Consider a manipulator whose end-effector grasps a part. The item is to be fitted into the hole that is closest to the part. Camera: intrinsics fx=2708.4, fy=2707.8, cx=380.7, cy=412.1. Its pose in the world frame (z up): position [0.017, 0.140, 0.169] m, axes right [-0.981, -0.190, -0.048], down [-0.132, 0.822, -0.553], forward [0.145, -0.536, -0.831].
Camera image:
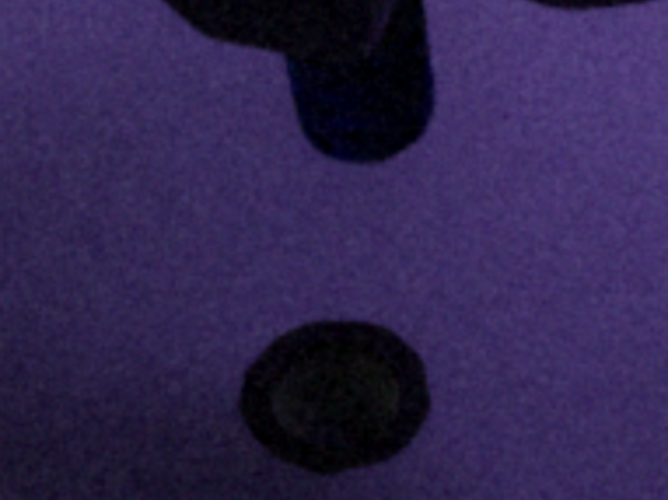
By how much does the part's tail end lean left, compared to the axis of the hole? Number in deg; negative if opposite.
+2
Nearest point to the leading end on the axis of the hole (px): [305, 125]
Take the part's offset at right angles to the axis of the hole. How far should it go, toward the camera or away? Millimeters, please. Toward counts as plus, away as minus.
+1.0 mm
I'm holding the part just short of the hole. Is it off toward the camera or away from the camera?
It's off away from the camera.
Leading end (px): [366, 106]
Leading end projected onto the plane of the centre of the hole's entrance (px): [388, 377]
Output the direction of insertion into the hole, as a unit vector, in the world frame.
[0.00, 0.00, -1.00]
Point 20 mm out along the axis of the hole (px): [315, 214]
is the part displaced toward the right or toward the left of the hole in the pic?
toward the right
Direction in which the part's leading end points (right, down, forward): [0.08, 0.41, 0.91]
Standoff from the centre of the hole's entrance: 28.7 mm
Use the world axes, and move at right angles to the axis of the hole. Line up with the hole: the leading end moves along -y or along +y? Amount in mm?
2.0 mm +y
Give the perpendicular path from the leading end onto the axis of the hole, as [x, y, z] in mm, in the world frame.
[3.3, 2.0, 0.0]
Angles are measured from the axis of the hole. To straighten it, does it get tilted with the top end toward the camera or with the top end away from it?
Top away
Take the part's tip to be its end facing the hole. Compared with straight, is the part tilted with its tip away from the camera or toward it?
It's tilted with its tip away from the camera.
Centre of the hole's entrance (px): [335, 394]
